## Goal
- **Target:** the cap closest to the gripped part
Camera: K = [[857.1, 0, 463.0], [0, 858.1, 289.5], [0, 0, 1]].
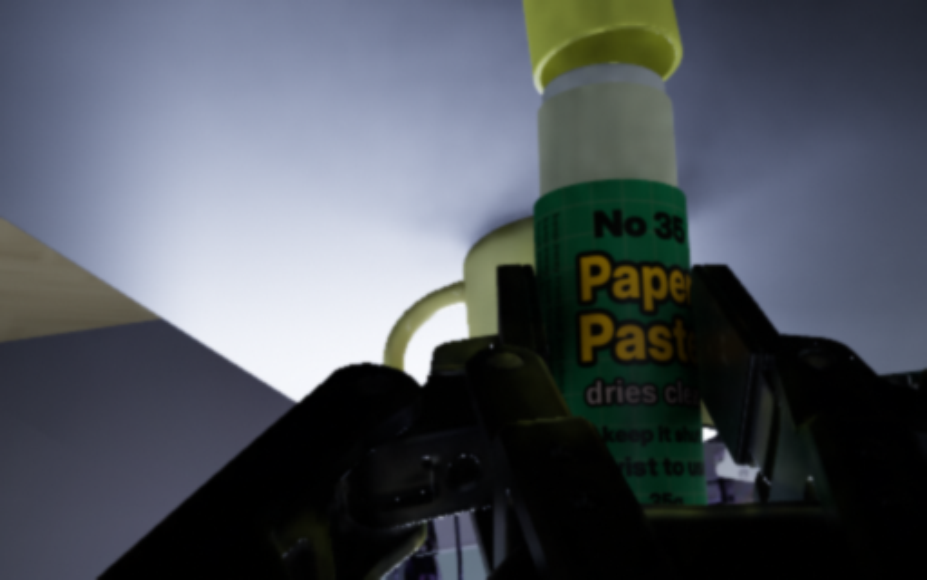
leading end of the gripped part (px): (602, 89)
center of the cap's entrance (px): (607, 69)
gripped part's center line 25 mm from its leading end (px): (608, 206)
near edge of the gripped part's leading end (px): (597, 61)
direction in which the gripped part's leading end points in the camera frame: [-0.01, -0.98, 0.22]
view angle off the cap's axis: 60°
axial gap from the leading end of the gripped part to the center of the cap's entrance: 4.3 mm
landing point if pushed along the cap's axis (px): (599, 71)
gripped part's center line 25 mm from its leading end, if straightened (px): (622, 202)
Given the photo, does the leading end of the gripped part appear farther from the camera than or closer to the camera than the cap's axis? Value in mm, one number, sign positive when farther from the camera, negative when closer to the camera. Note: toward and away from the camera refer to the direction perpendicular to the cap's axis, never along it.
0.3
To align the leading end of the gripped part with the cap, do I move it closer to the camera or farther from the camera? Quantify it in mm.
0.3 mm closer
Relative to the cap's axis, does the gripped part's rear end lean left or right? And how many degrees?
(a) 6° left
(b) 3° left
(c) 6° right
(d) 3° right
a
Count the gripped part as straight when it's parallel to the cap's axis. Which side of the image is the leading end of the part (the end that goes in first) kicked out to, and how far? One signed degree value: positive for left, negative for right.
-6°
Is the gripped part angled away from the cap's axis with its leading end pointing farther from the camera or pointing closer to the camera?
closer
